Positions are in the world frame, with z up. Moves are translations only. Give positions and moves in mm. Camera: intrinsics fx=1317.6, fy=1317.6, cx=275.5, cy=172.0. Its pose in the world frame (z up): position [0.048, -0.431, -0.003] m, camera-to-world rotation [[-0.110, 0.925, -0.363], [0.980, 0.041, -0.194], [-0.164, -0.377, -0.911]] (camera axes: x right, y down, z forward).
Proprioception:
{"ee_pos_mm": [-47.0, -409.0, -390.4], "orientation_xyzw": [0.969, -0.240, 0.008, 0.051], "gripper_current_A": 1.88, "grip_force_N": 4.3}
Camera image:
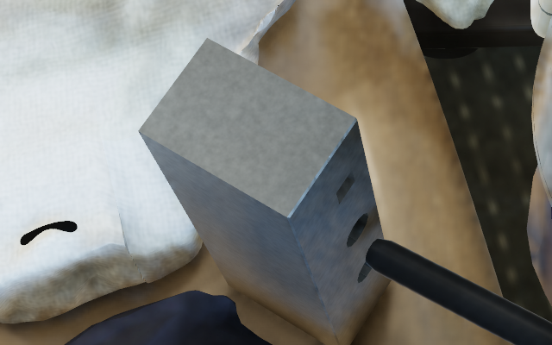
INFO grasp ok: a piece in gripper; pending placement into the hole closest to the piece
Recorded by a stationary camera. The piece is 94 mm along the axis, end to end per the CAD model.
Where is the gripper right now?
[-47.0, -409.0, -390.4]
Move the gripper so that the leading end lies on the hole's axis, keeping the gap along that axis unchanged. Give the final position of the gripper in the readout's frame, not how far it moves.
[-50.5, -407.2, -393.1]
